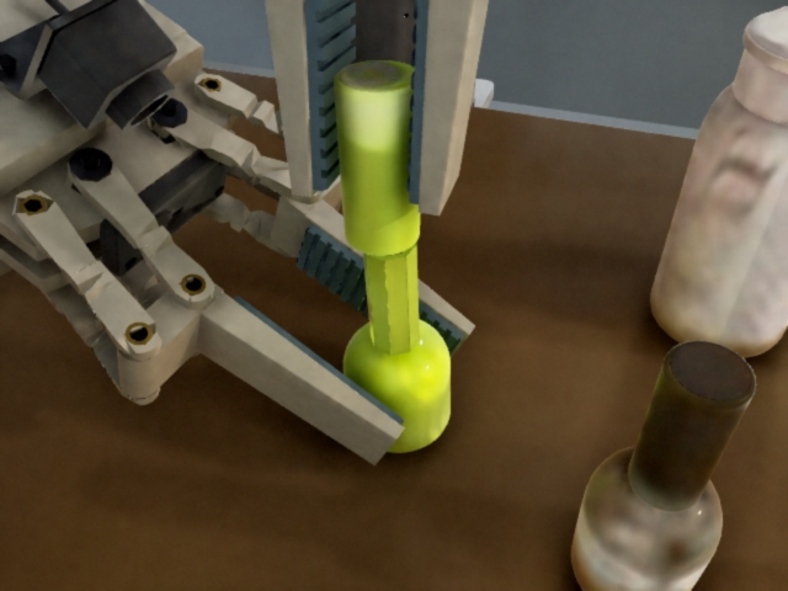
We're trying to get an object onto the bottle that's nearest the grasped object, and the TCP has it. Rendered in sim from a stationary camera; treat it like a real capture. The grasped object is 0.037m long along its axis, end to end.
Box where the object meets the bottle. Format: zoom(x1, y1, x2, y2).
zoom(250, 50, 530, 330)
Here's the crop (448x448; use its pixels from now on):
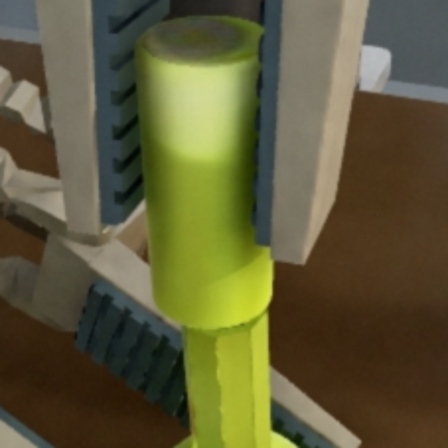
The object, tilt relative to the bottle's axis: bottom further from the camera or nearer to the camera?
Nearer
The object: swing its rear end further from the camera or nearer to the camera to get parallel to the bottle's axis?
Nearer
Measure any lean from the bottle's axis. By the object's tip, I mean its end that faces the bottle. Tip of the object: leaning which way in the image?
Left
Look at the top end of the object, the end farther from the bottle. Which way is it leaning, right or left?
Right
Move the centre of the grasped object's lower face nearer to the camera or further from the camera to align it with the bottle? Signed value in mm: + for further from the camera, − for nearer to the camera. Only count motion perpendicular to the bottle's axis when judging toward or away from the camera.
+3.8
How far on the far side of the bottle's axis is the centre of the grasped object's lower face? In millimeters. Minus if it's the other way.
-3.8
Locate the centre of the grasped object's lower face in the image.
(212, 296)
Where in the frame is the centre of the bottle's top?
(222, 307)
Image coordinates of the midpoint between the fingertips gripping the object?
(206, 191)
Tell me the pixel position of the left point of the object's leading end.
(152, 298)
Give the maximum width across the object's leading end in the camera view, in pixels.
120 px
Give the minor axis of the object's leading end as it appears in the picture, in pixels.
68 px
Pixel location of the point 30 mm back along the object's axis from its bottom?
(207, 93)
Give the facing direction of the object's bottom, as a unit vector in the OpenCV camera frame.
[0.01, 0.77, 0.64]
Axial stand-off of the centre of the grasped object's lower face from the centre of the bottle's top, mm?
5.2 mm
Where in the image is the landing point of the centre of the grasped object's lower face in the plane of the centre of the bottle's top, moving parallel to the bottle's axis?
(213, 325)
